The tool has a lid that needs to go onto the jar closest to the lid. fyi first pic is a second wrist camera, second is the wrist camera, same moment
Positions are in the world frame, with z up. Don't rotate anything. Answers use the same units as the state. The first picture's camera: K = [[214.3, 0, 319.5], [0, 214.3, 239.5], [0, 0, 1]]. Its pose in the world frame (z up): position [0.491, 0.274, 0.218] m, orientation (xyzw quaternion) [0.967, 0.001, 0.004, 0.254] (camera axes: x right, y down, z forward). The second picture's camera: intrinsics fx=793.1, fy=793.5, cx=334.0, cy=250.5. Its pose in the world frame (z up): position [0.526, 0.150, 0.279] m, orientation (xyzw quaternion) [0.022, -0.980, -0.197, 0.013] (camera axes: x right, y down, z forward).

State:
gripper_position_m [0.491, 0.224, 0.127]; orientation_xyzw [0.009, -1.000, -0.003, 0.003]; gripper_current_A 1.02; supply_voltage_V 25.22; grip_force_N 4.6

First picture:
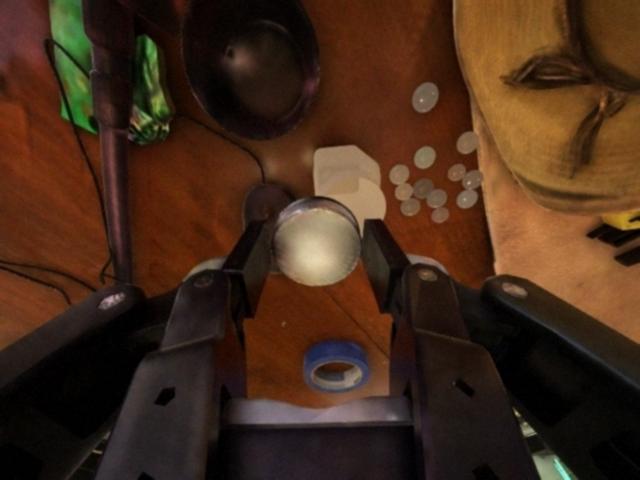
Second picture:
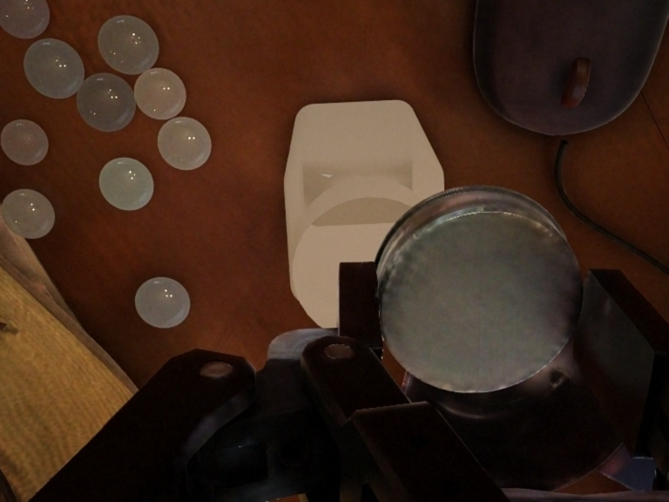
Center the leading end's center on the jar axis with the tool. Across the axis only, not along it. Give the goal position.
[0.511, 0.231, 0.127]
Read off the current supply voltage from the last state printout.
25.22 V
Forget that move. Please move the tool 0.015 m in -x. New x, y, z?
[0.476, 0.224, 0.127]
